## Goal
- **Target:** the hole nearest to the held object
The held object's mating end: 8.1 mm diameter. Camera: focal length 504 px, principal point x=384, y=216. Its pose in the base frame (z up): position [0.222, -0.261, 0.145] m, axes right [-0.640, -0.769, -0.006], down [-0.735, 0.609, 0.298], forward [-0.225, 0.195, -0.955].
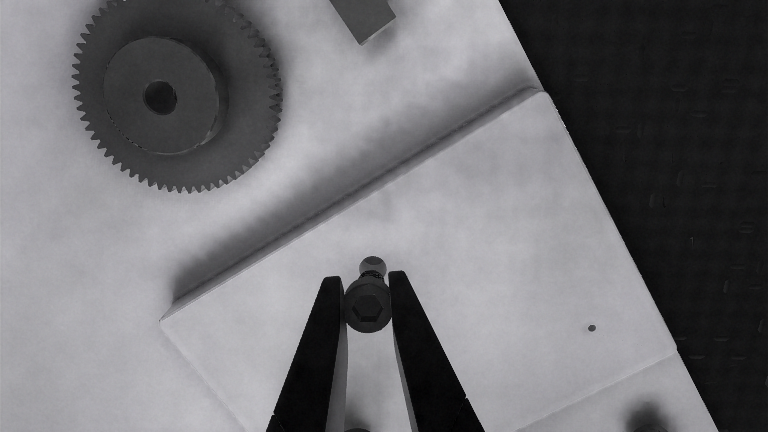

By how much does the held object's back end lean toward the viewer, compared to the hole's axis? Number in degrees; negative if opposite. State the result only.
12
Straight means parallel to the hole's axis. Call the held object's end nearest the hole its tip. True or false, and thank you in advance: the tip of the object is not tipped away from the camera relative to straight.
False
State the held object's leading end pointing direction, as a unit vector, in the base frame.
[-0.16, 0.13, -0.98]
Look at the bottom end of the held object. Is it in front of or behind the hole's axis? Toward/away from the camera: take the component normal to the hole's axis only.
In front
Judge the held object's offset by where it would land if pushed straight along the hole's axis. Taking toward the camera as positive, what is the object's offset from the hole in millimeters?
2.2 mm
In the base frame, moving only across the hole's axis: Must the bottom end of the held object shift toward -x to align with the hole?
Yes
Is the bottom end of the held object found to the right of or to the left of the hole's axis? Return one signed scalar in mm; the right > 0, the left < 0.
-0.2
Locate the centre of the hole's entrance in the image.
x=372, y=269
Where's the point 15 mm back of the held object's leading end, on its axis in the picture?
x=369, y=295
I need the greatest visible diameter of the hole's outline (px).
27
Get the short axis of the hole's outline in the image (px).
25
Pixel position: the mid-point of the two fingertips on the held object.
x=360, y=282
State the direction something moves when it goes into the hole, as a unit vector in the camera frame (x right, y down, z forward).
[0.01, -0.30, 0.95]
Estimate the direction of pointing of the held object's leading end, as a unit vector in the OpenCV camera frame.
[0.01, -0.09, 1.00]
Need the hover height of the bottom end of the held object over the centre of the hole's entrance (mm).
15.7
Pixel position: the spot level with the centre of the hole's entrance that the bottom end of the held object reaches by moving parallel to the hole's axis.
x=372, y=262
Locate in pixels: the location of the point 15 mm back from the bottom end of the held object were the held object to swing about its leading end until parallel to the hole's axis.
x=369, y=306
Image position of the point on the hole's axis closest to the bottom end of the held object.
x=371, y=289
